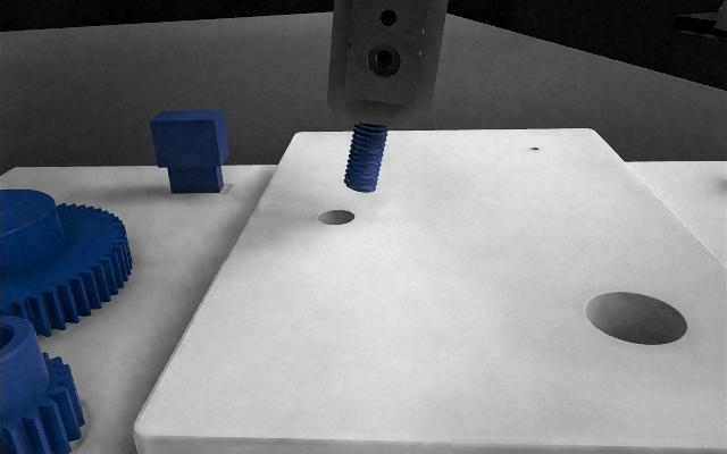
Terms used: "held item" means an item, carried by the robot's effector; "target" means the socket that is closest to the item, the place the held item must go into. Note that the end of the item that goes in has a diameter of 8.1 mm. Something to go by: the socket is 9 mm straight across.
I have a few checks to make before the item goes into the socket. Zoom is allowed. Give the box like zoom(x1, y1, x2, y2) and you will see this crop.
zoom(300, 100, 450, 250)
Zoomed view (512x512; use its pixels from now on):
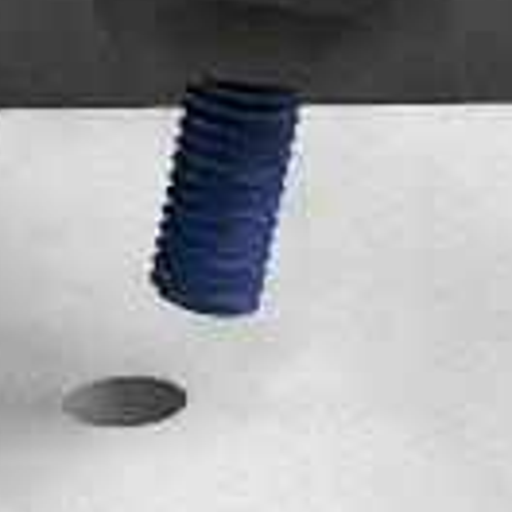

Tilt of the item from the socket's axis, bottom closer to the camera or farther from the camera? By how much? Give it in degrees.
Farther, 2°

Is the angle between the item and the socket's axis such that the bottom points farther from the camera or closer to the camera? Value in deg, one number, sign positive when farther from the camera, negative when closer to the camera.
2

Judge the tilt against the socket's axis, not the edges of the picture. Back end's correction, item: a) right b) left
b

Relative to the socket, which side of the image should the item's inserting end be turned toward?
Right

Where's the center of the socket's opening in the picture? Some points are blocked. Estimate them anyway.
(124, 399)

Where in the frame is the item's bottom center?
(204, 293)

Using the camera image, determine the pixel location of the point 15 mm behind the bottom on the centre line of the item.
(244, 94)

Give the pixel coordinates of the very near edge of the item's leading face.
(205, 316)

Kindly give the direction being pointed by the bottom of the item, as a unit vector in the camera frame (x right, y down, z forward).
[-0.19, 0.88, 0.44]

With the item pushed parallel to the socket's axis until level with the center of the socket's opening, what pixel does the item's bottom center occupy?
(207, 397)

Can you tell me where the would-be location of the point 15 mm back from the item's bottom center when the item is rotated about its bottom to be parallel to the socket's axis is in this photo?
(196, 89)
